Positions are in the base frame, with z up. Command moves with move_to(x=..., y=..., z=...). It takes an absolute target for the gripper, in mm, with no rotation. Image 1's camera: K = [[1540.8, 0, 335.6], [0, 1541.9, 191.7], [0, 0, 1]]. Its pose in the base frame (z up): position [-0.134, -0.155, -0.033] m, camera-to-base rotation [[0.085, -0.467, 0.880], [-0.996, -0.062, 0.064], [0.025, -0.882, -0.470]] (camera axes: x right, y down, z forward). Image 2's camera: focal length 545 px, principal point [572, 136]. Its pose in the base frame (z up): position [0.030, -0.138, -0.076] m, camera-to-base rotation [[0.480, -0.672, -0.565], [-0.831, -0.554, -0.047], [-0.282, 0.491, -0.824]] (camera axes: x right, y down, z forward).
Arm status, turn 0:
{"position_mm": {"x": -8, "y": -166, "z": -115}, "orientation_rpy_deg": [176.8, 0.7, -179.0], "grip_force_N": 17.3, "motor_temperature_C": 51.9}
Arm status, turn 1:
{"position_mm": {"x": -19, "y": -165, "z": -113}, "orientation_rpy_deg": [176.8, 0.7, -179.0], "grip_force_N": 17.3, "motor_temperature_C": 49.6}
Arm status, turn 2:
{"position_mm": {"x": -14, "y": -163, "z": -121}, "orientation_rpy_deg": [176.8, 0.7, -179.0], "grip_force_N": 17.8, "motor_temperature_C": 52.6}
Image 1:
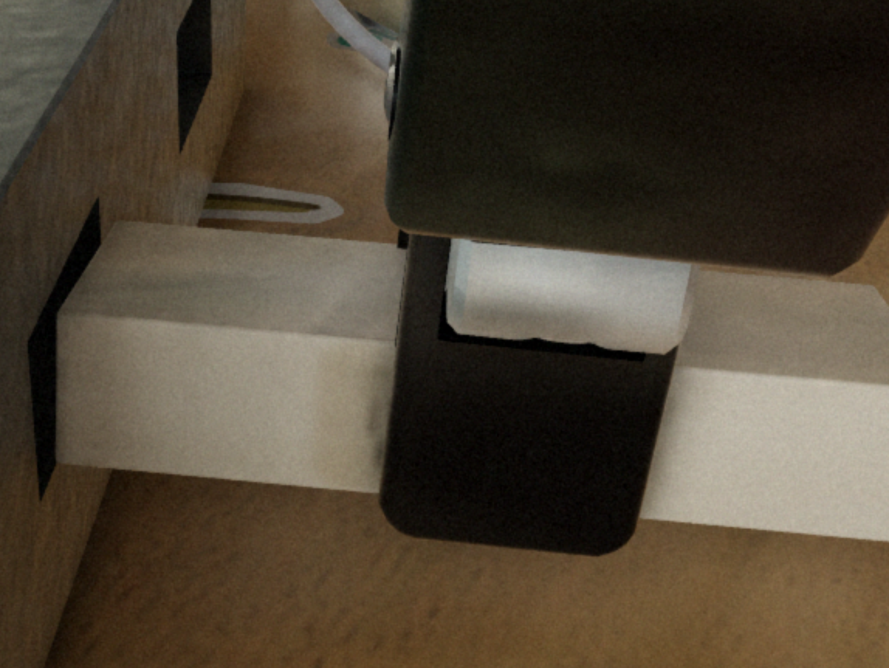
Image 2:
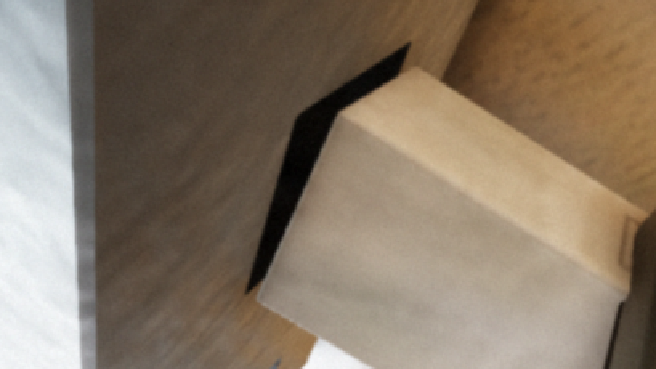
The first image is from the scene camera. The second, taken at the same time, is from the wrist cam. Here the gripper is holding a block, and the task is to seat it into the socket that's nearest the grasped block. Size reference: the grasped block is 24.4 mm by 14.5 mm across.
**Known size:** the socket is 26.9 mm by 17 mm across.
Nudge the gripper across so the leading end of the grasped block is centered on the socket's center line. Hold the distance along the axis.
move_to(x=-14, y=-163, z=-122)
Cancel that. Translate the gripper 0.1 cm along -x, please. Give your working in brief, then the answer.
Now at {"x": -14, "y": -163, "z": -121}
Move by {"x": -1, "y": 0, "z": 0}
x: -14 - 1 = -15
y: -163 + 0 = -163
z: -121 + 0 = -121
Final answer: move_to(x=-15, y=-163, z=-121)
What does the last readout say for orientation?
[176.8, 0.7, -179.0]
